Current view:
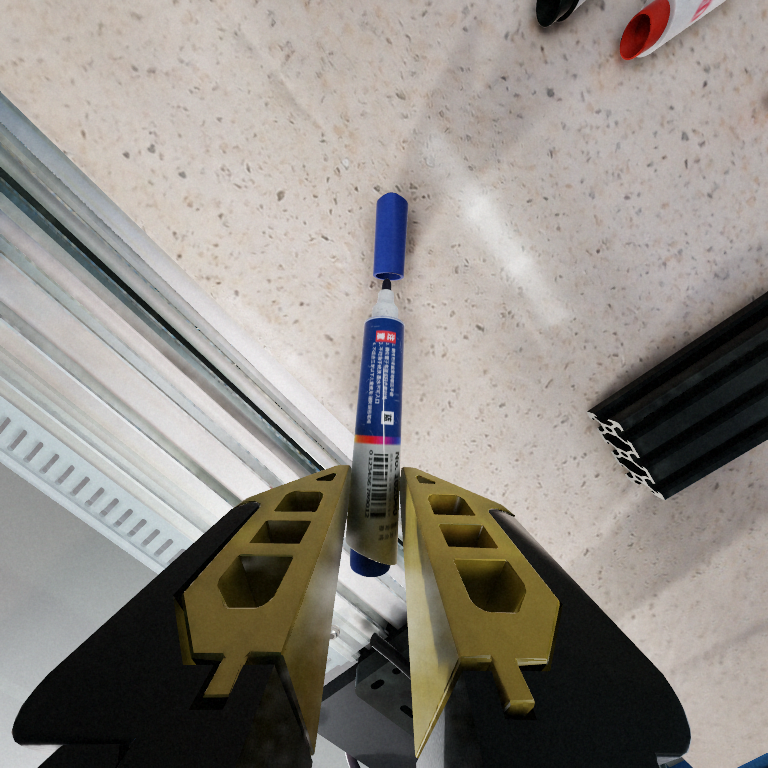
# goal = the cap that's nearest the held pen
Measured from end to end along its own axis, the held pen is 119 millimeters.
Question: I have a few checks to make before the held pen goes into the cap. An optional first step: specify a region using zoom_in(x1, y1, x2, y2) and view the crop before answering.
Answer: zoom_in(340, 230, 440, 330)
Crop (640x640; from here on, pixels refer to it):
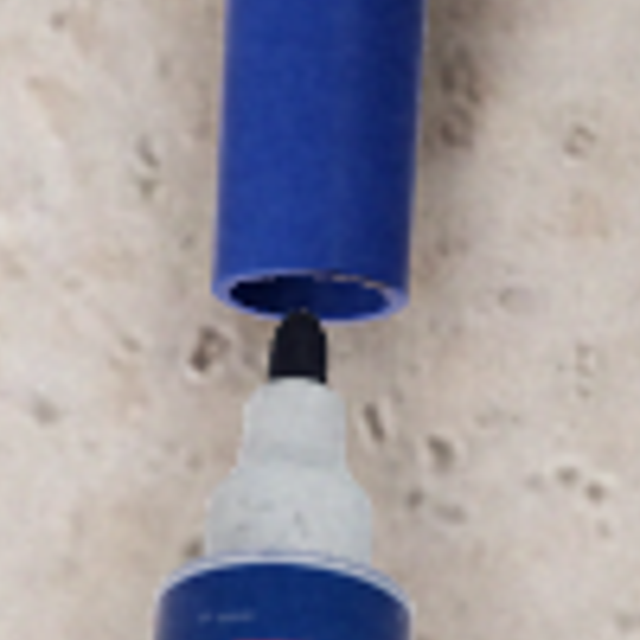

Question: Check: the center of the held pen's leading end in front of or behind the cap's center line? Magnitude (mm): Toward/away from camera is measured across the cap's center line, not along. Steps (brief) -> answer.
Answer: Leading end at (301, 314), cap at (309, 299)
Gap along the axis ≈ 2.7 mm
Pushed straight in, it lands at (303, 275)
Its miss has a component of 23.4 px toward the viewer
Scale that way ≈ 3.64 px/mm
Offset = 23.4 / 3.64 = 6.4 mm
So: 6.4 mm in front

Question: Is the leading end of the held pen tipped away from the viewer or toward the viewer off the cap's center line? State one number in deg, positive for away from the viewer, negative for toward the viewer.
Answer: 23
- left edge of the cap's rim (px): (229, 294)
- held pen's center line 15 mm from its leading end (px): (290, 498)
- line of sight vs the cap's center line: 76 deg
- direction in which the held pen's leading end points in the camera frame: [0.05, -0.98, 0.20]
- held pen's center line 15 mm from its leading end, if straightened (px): (290, 524)
